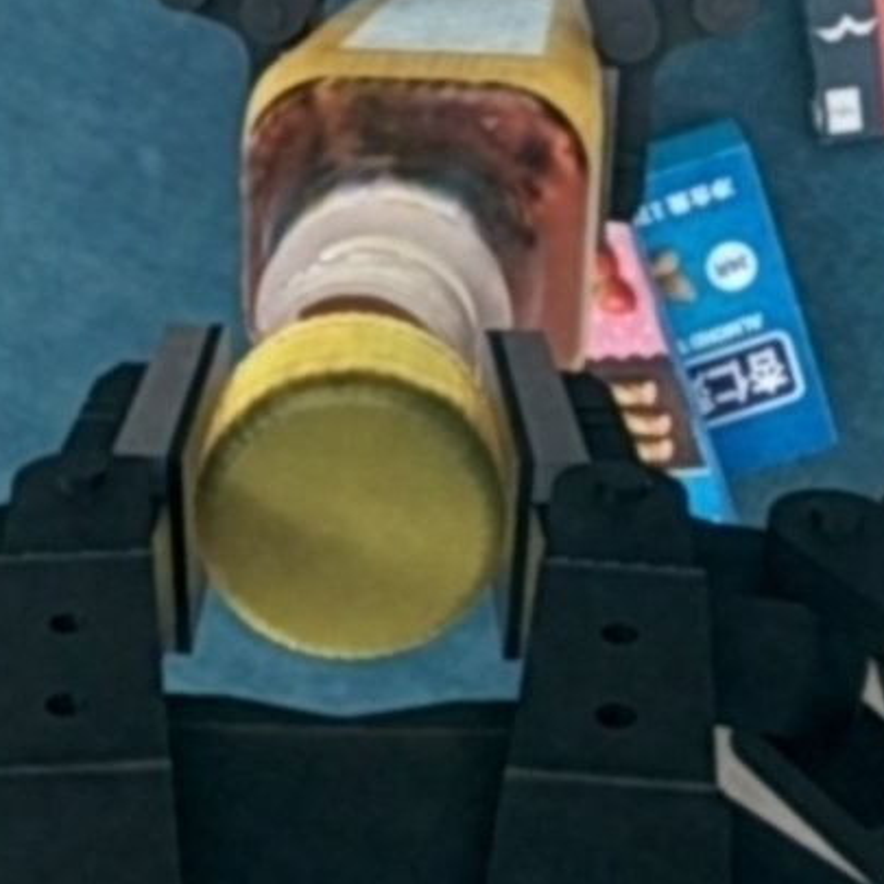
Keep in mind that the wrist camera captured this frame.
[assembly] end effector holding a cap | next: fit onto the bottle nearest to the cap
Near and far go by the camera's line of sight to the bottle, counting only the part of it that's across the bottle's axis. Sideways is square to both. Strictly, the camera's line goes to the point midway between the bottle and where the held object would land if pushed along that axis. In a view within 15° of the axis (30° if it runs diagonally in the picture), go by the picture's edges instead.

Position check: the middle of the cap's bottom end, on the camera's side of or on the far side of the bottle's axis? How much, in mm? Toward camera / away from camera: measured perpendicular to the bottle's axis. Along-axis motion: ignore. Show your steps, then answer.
Leading end at (353, 444), bottle at (358, 380)
Gap along the axis ≈ 12.8 mm
Pushed straight on, it lands at (370, 399)
Its miss has a component of 12.5 px away from the camera
Scale that way ≈ 7.71 px/mm
Offset = 12.5 / 7.71 = 1.6 mm
=> far side, 1.6 mm
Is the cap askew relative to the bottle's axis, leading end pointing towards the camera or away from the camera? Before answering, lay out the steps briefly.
Leading end at (353, 444)
20 mm back along its center line: (350, 524)
If it were straight, that would be at (319, 530)
The difference has a component of 16.3 px towards the camera
At about 8.92 px/mm, that's 16.3 / 8.92 = 1.8 mm
Its tail end leans asin(1.8 / 20) = 5° that way, so its leading end points away from the camera
=> away
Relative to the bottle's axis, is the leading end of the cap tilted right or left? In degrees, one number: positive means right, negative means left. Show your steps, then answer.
Leading end at (353, 444)
20 mm back along its center line: (350, 524)
If it were straight, that would be at (319, 530)
The difference has a component of 26.5 px right
At about 10.39 px/mm, that's 26.5 / 10.39 = 2.6 mm
Its tail end leans asin(2.6 / 20) = 7° that way, so its leading end points left
=> -7
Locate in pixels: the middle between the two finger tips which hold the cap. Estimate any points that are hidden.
(353, 425)
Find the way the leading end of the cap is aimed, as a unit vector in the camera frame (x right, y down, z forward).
[0.01, -0.23, 0.97]
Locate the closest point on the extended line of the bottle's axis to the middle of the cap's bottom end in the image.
(339, 424)
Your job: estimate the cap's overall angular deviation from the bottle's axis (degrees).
9°
